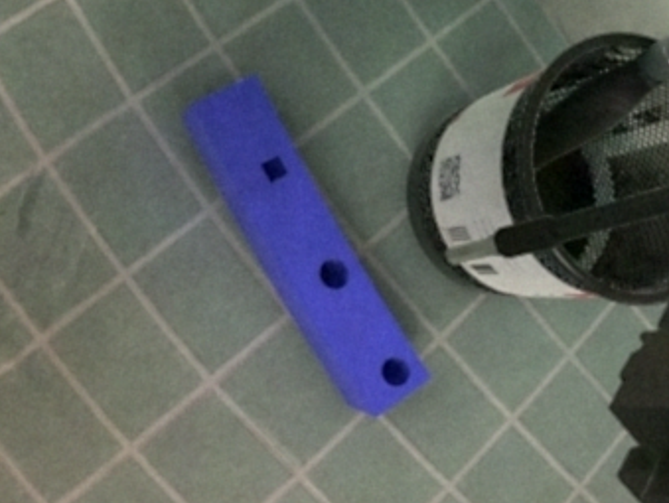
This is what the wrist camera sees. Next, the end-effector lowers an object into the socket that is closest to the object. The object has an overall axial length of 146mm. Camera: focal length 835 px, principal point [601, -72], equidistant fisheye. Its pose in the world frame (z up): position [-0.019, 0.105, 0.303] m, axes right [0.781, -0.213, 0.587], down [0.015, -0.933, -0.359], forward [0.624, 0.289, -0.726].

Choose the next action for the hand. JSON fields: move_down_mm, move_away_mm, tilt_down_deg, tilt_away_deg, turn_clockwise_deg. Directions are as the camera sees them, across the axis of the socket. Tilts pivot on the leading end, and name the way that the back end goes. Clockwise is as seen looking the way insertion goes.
{"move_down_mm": 4.2, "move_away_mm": -2.4, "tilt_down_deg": 8, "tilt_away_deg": -27, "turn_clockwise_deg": 0}

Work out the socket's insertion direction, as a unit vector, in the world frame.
[0.00, 0.00, -1.00]

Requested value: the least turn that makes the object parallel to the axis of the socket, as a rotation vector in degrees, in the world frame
[5, -27, 0]

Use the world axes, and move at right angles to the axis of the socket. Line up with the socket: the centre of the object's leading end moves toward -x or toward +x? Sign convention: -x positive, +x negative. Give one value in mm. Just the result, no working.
3

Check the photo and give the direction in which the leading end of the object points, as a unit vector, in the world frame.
[-0.46, -0.08, -0.89]

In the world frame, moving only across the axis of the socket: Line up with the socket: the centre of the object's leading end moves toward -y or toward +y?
-y
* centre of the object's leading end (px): [450, 256]
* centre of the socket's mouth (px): [334, 274]
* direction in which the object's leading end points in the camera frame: [-0.86, 0.39, 0.33]
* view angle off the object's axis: 53°
